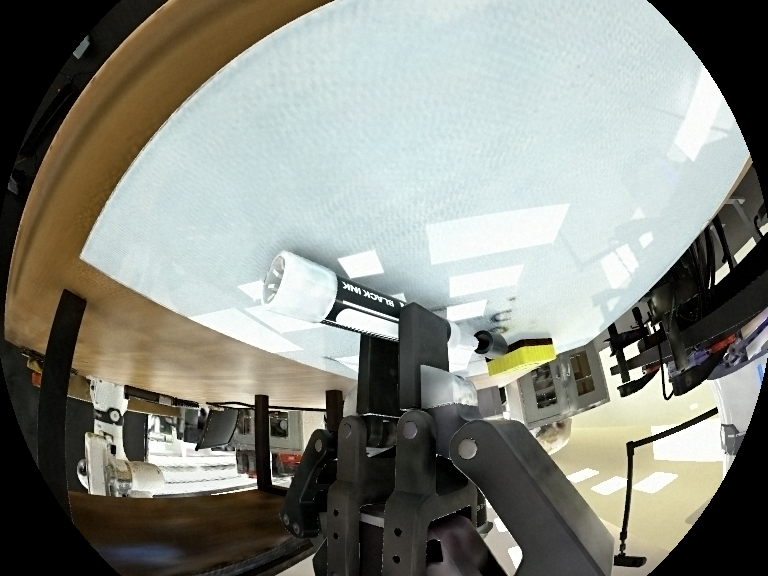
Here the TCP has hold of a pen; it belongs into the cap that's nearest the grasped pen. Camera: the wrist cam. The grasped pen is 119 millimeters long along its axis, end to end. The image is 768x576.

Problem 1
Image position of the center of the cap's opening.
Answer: [481, 342]

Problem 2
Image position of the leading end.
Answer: [471, 343]

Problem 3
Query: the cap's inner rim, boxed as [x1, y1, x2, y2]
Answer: [474, 334, 489, 350]

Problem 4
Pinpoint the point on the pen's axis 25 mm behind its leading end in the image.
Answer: [450, 337]

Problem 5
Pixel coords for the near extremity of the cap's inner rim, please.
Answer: [488, 344]

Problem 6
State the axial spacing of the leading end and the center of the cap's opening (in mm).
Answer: 12.5

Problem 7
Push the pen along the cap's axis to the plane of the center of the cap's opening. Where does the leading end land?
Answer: [480, 346]

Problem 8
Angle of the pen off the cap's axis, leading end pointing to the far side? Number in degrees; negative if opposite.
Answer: -1

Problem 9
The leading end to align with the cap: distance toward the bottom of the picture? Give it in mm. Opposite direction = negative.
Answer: -2.7

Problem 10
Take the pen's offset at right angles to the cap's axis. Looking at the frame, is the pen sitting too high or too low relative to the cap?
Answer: Too low

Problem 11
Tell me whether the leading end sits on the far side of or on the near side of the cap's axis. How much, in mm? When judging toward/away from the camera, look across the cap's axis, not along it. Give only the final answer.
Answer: 0.2 mm to the far side

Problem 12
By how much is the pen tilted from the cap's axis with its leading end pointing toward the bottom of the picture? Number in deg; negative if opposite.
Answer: 0
